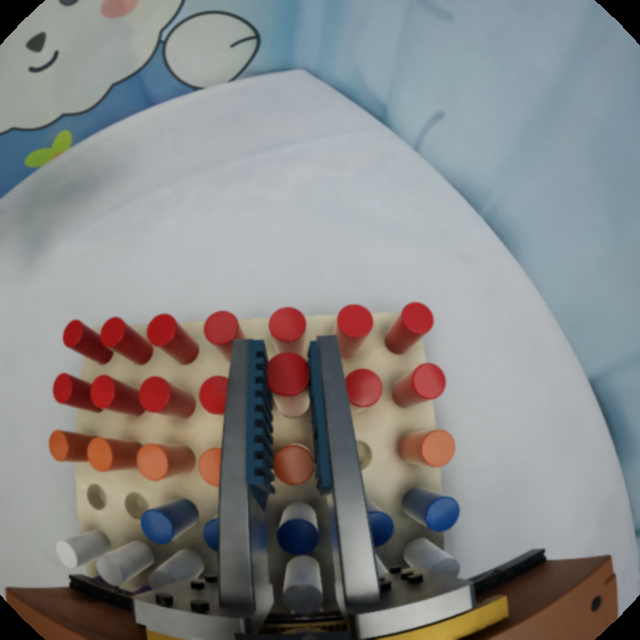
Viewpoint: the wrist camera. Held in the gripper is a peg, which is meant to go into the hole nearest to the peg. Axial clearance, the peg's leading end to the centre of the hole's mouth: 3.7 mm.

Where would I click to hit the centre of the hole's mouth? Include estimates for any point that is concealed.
(292, 402)
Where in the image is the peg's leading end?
(293, 401)
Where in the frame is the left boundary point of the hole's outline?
(277, 402)
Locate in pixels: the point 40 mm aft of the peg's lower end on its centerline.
(287, 373)
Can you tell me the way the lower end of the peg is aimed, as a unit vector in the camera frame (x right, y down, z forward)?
[-0.05, 0.47, 0.88]
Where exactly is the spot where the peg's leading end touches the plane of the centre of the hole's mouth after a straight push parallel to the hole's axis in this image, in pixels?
(293, 402)
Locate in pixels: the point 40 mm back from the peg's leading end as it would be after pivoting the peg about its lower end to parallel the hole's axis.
(287, 384)
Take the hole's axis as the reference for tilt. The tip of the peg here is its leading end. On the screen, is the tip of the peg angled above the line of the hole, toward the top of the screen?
No
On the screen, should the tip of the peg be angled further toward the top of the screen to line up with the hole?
Yes
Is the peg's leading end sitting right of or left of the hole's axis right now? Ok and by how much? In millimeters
right, 0.2 mm
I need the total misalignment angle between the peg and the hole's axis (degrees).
5°
